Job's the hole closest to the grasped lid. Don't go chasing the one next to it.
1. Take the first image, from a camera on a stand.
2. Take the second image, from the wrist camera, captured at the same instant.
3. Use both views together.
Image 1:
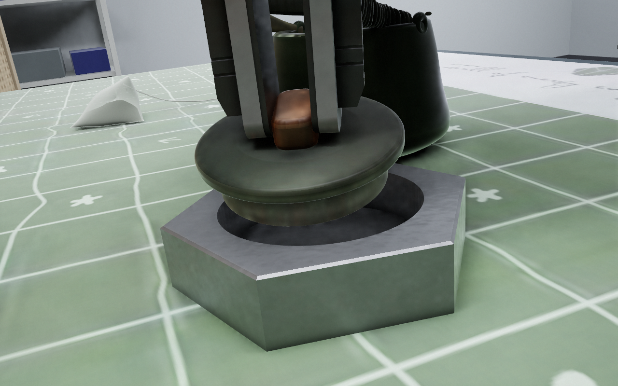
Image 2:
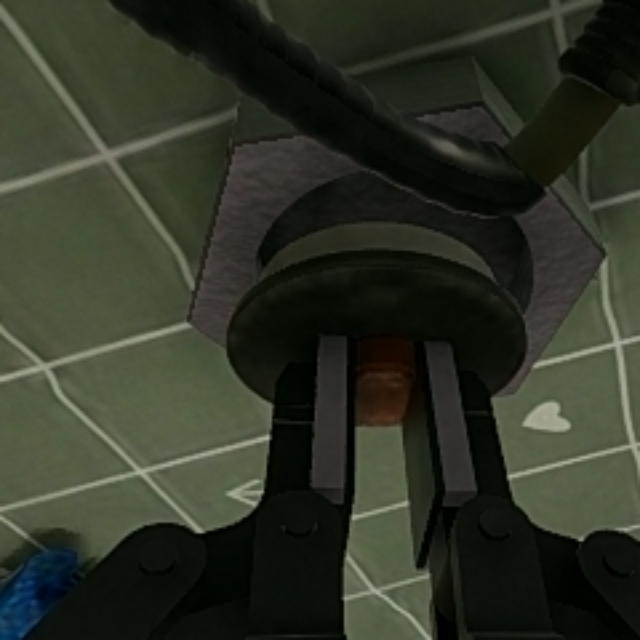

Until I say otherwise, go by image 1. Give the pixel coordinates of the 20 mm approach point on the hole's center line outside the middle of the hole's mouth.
(313, 134)

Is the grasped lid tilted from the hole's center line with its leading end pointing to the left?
No

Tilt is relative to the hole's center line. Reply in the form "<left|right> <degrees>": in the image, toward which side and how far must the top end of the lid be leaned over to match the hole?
right 2

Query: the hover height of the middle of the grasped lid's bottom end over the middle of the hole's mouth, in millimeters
6.8

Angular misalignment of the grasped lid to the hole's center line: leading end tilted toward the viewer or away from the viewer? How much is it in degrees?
13° away

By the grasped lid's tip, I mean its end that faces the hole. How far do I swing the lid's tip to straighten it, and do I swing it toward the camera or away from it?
13°, toward the camera

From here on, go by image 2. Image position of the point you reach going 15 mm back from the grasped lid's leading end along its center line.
(379, 362)

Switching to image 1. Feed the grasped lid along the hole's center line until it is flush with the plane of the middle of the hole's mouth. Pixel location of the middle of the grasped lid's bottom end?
(306, 198)

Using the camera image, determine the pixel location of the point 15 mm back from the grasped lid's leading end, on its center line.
(297, 131)

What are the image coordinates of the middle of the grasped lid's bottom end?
(304, 176)

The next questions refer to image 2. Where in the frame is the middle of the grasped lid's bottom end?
(379, 301)

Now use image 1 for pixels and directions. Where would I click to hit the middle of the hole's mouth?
(319, 200)

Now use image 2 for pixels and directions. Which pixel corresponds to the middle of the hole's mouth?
(396, 290)

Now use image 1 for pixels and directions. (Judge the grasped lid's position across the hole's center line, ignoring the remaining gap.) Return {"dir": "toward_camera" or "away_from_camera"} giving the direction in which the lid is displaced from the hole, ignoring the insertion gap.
{"dir": "away_from_camera"}

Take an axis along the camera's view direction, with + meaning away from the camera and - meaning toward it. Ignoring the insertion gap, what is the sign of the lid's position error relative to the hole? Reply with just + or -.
+

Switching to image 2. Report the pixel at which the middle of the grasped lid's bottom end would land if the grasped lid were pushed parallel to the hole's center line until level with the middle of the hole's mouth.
(378, 280)

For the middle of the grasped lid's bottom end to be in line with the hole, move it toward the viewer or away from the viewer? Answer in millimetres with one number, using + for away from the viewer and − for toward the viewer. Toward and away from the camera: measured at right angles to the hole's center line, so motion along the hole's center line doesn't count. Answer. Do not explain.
3.0
